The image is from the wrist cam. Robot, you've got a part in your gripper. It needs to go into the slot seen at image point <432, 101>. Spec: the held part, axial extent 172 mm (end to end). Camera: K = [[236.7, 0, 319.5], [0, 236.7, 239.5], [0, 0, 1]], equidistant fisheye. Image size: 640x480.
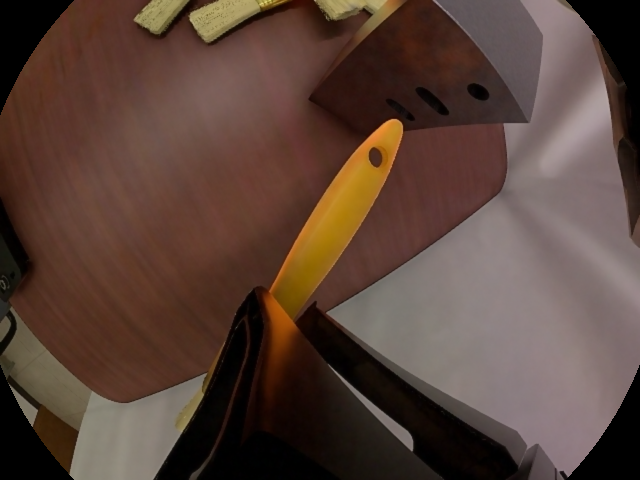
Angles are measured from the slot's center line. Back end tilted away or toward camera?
toward

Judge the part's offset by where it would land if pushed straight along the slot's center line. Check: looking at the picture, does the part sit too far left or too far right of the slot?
Too far left

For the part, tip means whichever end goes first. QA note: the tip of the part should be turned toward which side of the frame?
Left
